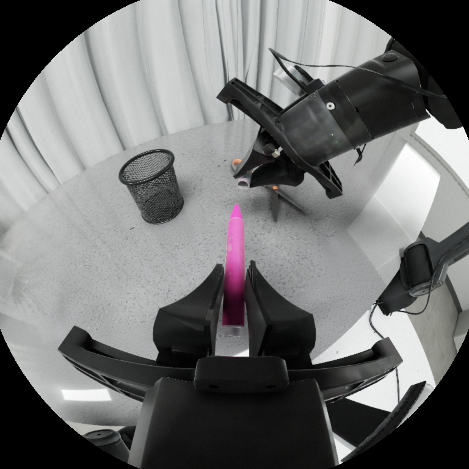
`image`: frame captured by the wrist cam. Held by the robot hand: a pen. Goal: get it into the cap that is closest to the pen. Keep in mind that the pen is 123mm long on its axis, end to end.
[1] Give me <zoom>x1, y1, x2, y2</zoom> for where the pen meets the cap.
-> <zoom>200, 150, 300, 250</zoom>
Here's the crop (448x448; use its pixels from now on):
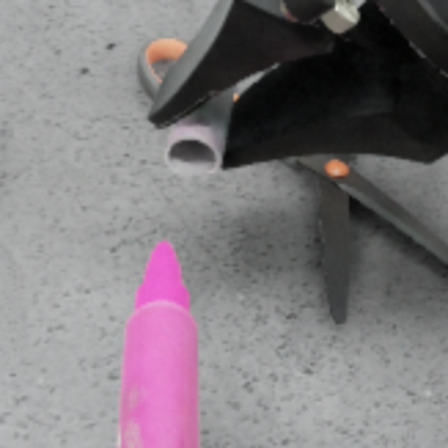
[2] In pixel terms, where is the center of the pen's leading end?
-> (163, 242)
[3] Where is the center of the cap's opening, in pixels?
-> (192, 157)
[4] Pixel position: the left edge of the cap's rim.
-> (168, 152)
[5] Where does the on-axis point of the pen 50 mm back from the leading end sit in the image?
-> (158, 427)
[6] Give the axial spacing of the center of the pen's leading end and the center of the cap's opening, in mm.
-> 34 mm
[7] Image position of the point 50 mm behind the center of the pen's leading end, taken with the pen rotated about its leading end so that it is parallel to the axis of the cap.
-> (119, 438)
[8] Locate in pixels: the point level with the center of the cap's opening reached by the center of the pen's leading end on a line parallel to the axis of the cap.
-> (186, 144)
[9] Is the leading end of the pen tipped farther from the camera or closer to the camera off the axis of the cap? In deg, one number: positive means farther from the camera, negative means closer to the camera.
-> +8
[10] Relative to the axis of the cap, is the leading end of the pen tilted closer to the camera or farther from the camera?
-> farther
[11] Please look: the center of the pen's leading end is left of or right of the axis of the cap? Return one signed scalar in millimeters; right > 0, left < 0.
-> -2
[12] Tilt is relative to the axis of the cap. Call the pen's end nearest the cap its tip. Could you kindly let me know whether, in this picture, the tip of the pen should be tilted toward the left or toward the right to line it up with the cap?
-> The tip should be tilted toward the right.
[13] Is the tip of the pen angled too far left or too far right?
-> Too far left
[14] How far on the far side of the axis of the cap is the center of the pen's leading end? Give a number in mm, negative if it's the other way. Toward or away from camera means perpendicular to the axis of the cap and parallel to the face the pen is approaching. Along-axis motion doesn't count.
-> -4
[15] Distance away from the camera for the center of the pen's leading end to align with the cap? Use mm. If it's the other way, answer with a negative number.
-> +4
